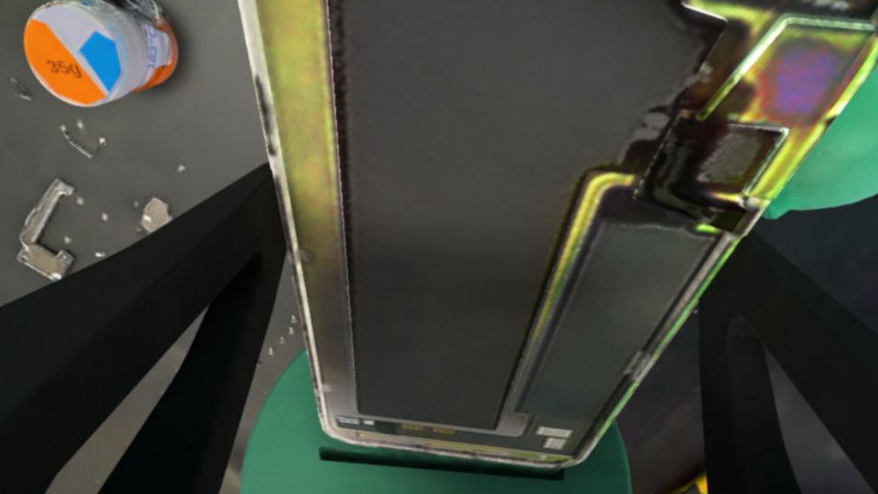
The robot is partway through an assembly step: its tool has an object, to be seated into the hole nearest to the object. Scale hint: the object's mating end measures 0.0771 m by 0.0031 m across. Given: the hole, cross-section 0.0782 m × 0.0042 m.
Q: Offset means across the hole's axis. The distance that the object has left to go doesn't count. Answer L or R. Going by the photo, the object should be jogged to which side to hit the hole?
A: L

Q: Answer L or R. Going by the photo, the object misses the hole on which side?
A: R

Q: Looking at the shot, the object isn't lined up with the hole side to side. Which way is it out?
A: Right

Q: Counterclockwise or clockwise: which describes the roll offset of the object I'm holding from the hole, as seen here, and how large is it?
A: Clockwise, 2°.

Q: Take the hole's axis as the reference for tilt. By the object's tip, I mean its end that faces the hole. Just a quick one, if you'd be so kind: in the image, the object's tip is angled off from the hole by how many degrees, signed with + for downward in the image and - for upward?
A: +7°
